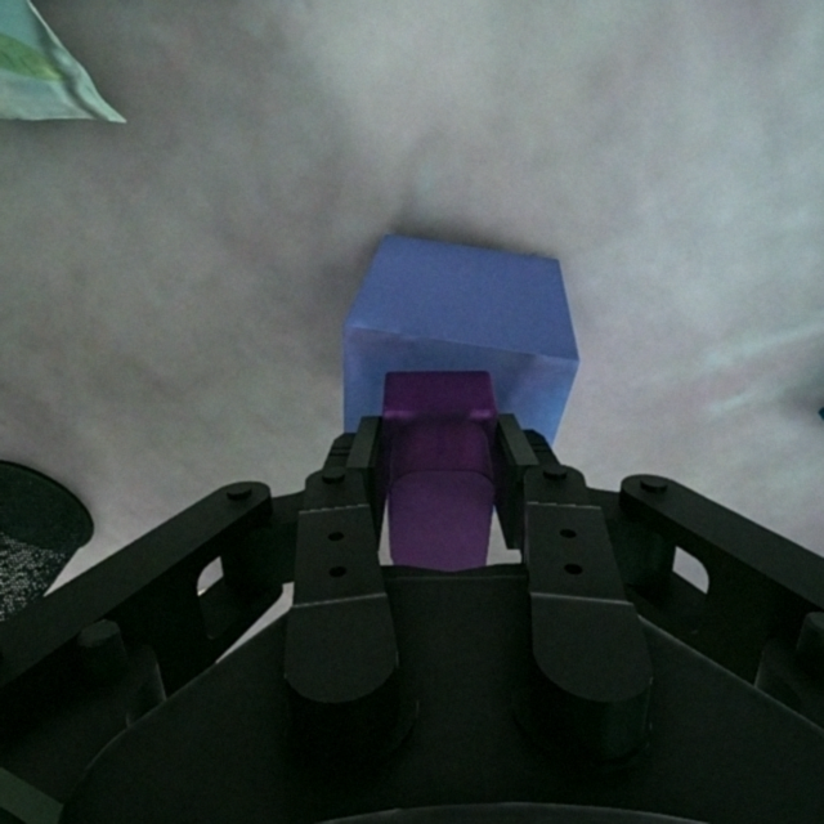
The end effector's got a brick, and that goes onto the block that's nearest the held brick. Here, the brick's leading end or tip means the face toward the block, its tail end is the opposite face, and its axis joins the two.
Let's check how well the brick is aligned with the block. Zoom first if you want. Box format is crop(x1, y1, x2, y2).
crop(250, 200, 690, 640)
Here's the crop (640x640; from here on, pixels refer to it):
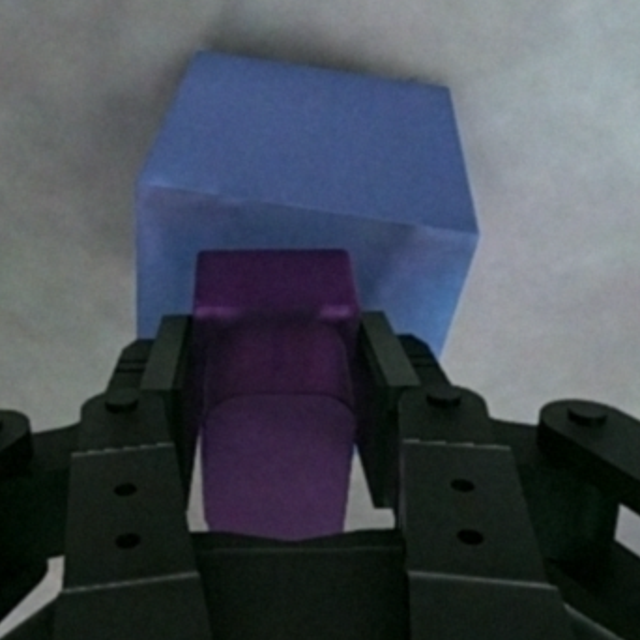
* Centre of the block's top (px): (286, 340)
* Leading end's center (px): (270, 369)
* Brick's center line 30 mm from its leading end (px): (275, 477)
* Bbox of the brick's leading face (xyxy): [195, 248, 350, 465]
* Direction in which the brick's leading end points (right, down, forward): [0.00, -0.61, 0.79]
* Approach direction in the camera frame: [0.13, -0.62, 0.77]
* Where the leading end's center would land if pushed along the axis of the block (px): (272, 352)
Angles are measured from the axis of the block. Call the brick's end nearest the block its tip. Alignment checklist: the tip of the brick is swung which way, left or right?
left
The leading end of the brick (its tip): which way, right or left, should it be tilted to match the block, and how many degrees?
Right, 7°
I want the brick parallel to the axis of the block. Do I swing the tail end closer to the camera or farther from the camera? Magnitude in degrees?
Farther, 1°
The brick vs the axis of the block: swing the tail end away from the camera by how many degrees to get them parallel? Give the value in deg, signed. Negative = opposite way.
1
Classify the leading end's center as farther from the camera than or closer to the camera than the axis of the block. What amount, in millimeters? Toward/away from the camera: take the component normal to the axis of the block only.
Farther, 4.1 mm
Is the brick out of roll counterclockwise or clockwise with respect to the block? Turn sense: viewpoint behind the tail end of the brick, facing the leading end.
Counterclockwise
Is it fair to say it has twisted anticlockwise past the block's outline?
Yes
